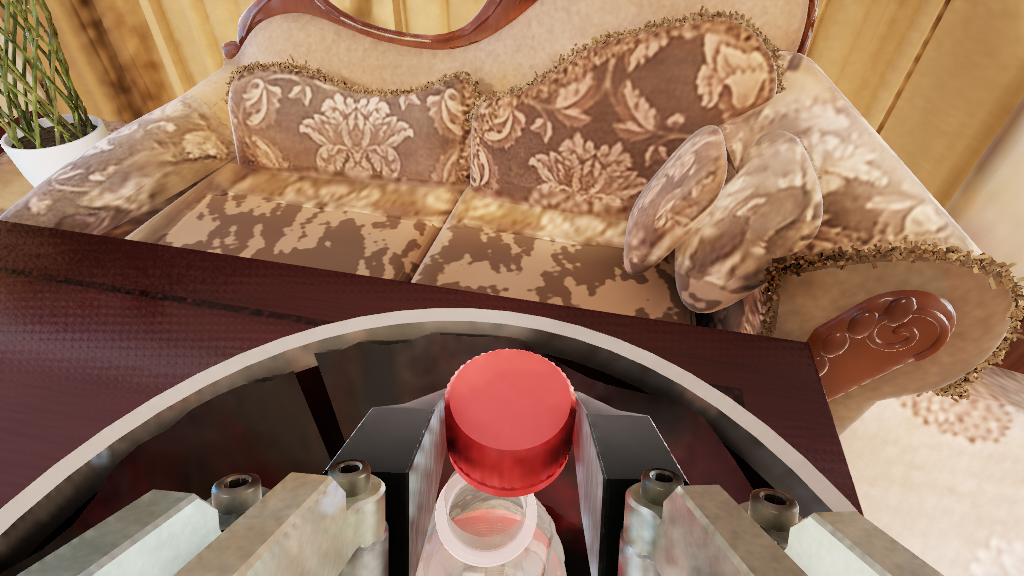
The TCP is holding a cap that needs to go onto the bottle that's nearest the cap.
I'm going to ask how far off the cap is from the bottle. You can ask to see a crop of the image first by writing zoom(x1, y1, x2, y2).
zoom(350, 286, 640, 576)
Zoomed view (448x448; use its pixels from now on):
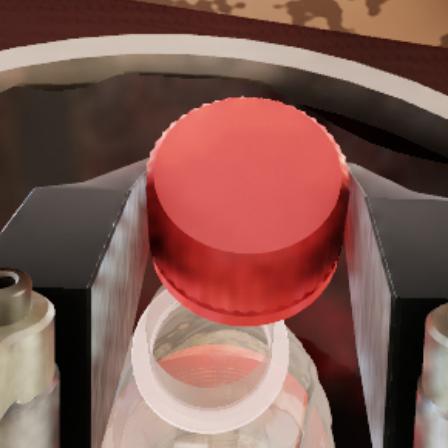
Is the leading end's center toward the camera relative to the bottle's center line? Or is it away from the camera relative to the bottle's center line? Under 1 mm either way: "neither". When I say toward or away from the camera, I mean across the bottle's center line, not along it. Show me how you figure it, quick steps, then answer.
Leading end at (245, 234), bottle at (210, 346)
Gap along the axis ≈ 49.2 mm
Pushed straight on, it lands at (240, 367)
Its miss has a component of 20.9 px toward the camera
Scale that way ≈ 4.92 px/mm
Offset = 20.9 / 4.92 = 4.2 mm
Answer: Toward
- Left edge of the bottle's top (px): (131, 347)
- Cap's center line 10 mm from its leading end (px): (246, 198)
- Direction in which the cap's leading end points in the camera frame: [-0.03, 0.74, 0.67]
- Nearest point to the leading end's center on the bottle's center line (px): (207, 211)
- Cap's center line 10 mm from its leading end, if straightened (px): (246, 198)
